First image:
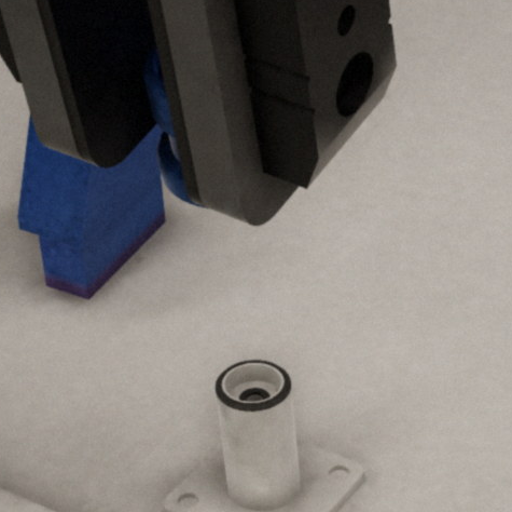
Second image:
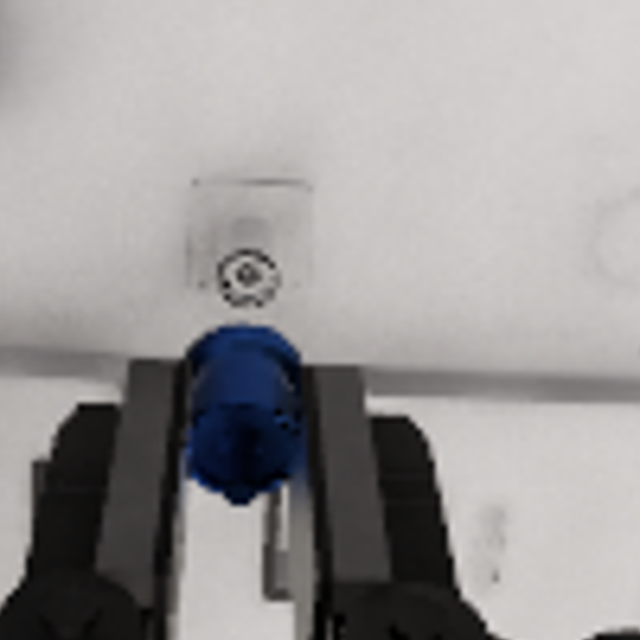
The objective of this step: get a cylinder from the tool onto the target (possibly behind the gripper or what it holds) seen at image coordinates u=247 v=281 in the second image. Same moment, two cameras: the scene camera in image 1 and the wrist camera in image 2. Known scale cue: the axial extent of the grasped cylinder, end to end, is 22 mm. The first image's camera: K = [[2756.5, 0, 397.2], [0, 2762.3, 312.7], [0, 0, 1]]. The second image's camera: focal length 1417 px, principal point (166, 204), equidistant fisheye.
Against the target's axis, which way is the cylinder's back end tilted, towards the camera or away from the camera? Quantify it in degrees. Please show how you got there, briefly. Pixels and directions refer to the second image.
Leading end at (241, 372)
20 mm back along its center line: (239, 481)
If it were straight, that would be at (235, 453)
The difference has a component of 28.8 px away from the camera
At about 8.49 px/mm, that's 28.8 / 8.49 = 3.4 mm
Its back end leans asin(3.4 / 20) = 10° that way, so its leading end points towards the camera
Answer: Away, 10°

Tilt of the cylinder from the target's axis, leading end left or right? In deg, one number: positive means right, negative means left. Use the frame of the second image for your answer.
-2
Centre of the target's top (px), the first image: (252, 382)
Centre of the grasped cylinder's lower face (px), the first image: (231, 164)
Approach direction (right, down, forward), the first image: [0.04, 0.78, 0.62]
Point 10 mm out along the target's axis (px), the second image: (245, 308)
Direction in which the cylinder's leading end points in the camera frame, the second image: [0.05, -0.46, 0.88]
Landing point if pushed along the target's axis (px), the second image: (247, 281)
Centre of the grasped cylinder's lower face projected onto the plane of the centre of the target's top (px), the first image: (252, 383)
